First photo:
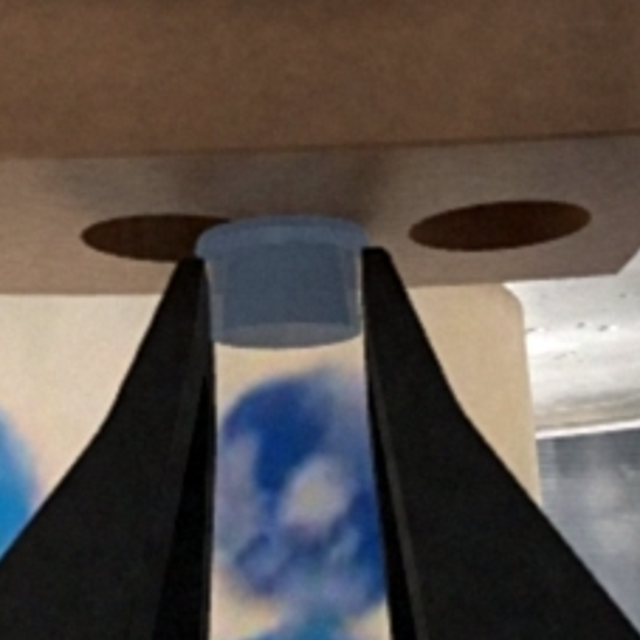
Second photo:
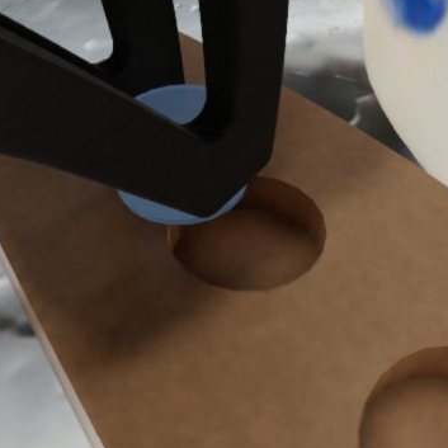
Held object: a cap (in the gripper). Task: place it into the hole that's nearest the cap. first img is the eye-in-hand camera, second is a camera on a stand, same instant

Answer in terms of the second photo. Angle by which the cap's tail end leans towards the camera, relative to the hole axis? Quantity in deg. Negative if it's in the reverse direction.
-1
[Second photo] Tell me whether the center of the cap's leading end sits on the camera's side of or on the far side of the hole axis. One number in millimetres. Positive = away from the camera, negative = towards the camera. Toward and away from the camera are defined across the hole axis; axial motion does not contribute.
11
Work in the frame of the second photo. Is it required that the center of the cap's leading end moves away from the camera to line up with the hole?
No
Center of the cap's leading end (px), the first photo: [282, 239]
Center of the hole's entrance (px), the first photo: [173, 240]
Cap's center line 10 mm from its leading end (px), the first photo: [285, 313]
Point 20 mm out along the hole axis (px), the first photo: [171, 387]
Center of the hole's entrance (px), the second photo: [247, 227]
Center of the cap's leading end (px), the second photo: [183, 180]
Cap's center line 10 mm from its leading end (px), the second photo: [178, 130]
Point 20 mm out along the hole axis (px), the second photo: [249, 115]
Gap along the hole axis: 1 mm
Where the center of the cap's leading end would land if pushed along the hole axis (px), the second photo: [183, 184]
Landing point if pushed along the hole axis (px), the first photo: [282, 233]
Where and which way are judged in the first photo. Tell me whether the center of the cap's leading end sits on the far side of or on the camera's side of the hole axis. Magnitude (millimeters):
Camera's side, 3 mm
